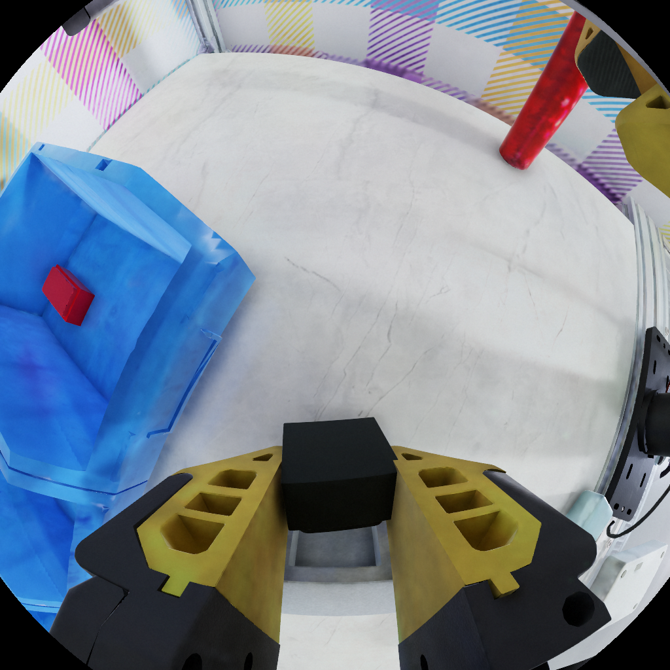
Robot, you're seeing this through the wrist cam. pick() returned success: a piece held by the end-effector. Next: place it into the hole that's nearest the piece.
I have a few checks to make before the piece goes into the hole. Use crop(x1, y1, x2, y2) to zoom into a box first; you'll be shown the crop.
crop(250, 400, 450, 600)
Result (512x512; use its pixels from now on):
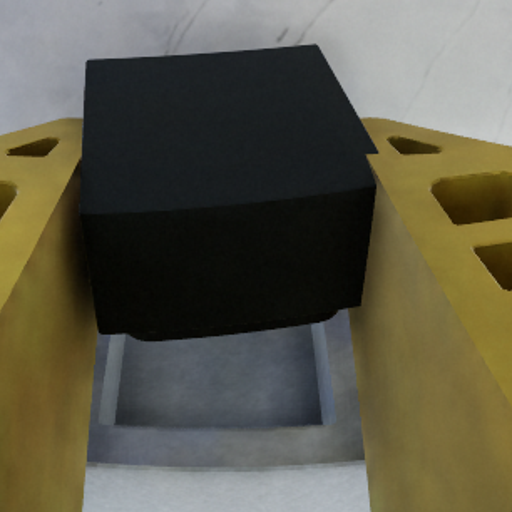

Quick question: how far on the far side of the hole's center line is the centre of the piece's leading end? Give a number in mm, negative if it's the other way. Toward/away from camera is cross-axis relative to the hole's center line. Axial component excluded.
-1.9

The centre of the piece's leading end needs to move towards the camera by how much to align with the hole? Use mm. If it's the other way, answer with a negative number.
-1.9

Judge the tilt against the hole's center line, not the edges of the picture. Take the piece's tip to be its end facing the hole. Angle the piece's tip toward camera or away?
away

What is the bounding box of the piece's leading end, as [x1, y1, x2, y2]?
[117, 191, 345, 345]

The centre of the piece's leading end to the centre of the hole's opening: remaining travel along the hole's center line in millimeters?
21.5 mm

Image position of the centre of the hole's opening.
(217, 340)

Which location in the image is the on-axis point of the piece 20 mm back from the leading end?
(220, 146)

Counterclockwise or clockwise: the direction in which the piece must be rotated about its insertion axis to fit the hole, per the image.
clockwise

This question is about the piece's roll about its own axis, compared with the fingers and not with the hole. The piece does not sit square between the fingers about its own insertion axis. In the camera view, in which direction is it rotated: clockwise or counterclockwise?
Counterclockwise

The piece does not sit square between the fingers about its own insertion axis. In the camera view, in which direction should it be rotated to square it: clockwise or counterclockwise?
Clockwise

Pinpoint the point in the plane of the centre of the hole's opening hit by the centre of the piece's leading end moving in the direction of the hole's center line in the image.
(222, 350)

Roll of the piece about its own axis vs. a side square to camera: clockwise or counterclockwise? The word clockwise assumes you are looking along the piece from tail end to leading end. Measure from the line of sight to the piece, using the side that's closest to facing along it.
counterclockwise

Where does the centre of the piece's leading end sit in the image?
(221, 262)

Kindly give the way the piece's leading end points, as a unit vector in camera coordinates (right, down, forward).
[0.01, 0.98, 0.20]

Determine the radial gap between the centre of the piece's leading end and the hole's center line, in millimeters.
2.0 mm
